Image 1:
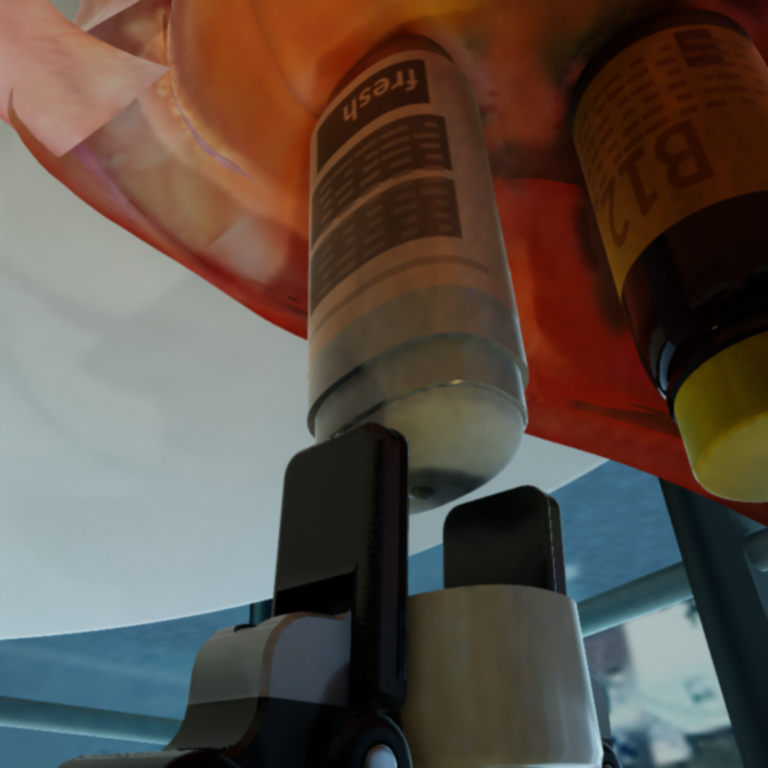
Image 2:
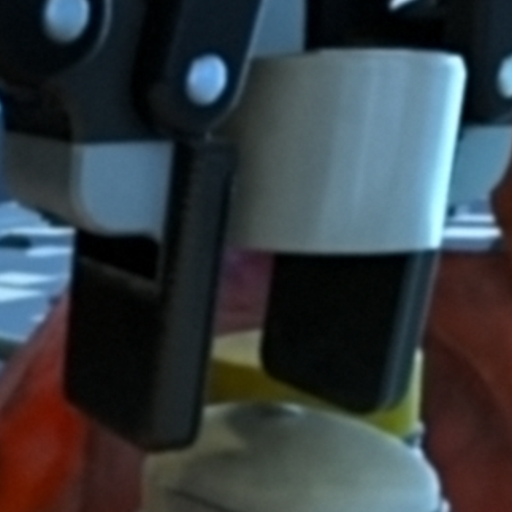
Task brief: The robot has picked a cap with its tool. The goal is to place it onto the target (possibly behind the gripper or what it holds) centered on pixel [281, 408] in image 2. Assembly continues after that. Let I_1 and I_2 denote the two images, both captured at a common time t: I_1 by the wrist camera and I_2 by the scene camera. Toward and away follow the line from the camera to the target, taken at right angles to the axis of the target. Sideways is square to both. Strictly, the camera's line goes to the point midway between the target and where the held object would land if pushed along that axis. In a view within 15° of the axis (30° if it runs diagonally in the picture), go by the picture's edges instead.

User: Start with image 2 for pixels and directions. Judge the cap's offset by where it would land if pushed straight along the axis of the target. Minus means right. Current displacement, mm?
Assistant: 4 mm
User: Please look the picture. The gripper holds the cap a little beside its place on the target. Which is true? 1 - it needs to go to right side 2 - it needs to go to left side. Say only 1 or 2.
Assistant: 1
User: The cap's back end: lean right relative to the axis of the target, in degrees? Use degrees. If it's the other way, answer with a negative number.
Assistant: 4.9
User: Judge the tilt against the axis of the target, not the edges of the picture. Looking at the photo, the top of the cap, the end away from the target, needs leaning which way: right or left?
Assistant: left
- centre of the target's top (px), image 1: (423, 496)
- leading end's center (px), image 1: (431, 627)
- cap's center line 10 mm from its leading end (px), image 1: (437, 699)
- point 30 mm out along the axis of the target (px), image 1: (439, 677)
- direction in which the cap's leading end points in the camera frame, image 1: [-0.06, -0.86, 0.51]
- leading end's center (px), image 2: (253, 232)
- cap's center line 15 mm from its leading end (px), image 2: (264, 112)
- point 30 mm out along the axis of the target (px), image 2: (284, 181)
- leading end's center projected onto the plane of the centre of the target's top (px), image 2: (251, 409)
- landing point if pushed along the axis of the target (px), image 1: (418, 485)
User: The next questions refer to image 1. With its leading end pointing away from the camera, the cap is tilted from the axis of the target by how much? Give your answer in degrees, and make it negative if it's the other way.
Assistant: -4.9
